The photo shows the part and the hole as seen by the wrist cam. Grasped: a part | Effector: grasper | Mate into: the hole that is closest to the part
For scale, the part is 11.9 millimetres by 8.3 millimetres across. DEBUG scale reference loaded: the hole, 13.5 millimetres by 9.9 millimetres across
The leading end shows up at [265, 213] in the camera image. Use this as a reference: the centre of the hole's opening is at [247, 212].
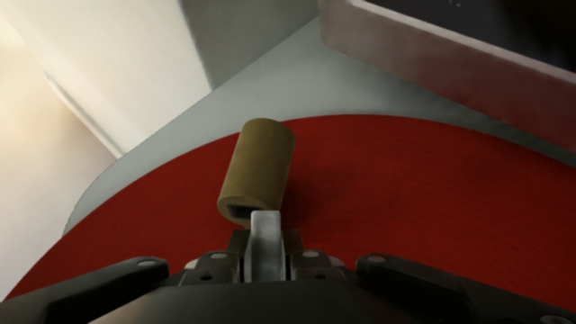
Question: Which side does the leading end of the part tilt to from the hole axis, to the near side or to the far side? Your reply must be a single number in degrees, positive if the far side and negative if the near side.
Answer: -5
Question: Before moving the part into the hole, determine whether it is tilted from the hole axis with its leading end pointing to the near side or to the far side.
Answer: Near side
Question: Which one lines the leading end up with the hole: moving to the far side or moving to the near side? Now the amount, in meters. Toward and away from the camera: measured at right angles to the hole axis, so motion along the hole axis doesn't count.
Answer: Far side, 0.0100 m
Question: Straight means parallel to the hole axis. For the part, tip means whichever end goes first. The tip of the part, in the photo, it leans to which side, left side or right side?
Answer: left
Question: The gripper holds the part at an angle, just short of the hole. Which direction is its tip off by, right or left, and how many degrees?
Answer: Left, 13 degrees
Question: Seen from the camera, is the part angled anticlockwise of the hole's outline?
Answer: No
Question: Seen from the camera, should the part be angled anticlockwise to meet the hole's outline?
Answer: Yes
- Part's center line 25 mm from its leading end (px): [265, 273]
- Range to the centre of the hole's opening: 19.5 cm
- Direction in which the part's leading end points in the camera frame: [-0.03, -0.87, 0.49]
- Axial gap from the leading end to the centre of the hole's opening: 0.0033 m
